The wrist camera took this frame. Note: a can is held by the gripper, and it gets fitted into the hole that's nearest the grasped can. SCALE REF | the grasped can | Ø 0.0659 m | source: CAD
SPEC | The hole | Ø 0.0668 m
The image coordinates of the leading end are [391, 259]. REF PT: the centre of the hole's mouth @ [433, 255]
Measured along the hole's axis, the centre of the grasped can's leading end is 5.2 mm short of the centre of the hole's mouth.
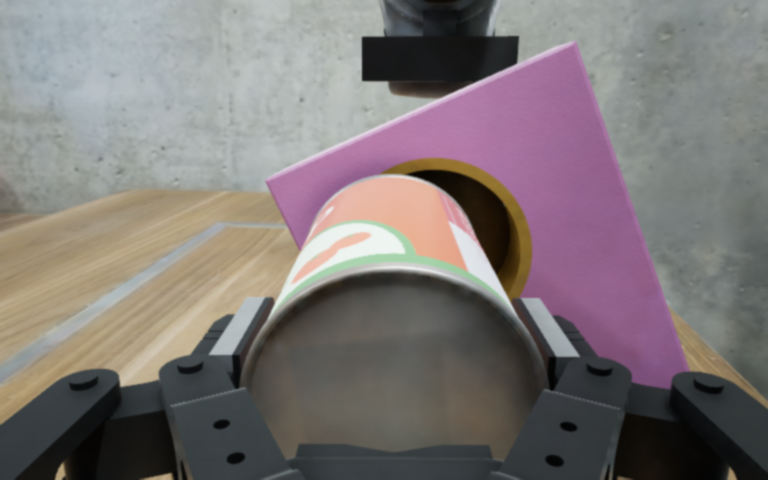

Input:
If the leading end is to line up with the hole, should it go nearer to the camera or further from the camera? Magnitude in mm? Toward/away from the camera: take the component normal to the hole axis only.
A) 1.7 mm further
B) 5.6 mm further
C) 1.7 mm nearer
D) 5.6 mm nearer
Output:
C
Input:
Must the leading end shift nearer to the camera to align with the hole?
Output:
yes
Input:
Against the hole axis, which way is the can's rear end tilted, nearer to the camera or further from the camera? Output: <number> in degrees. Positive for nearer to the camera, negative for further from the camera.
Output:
-1
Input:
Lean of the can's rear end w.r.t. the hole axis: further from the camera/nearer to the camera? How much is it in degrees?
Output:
further, 1 degree
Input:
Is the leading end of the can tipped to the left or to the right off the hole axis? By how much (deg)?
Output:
left, 4 degrees
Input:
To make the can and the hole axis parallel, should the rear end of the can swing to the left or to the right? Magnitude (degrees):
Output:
left, 4 degrees
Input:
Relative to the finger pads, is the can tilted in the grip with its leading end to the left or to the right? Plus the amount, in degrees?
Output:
0 degrees
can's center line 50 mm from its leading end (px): [392, 313]
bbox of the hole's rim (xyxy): [348, 169, 519, 333]
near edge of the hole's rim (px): [442, 170]
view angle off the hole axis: 17 degrees
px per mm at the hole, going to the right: 2.6
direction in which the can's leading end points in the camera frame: [0.01, -0.29, 0.96]
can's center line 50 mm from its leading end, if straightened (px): [380, 308]
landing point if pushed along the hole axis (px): [392, 255]
